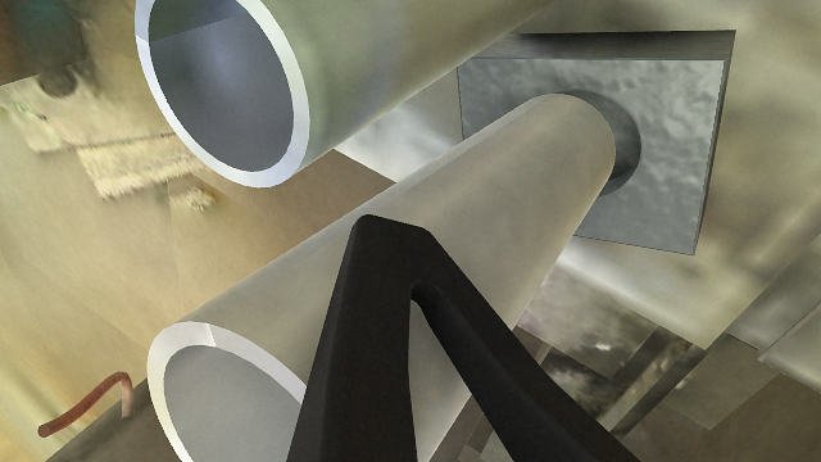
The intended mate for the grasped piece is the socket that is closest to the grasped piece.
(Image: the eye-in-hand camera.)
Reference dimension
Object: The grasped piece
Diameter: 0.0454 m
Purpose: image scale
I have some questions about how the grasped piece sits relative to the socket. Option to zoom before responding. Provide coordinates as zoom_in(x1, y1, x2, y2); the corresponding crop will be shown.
zoom_in(360, 40, 690, 370)
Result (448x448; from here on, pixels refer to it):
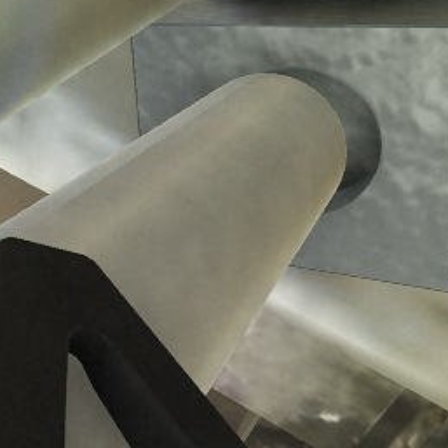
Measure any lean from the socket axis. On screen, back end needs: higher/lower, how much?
Lower, 8°
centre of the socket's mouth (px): x=296, y=144
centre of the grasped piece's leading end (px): x=263, y=152
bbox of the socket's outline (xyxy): [219, 66, 381, 215]
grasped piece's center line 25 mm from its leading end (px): x=237, y=178
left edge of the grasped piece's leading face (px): x=190, y=135
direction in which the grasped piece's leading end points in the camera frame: [0.49, -0.39, 0.78]
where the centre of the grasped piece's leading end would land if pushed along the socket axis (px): x=270, y=143
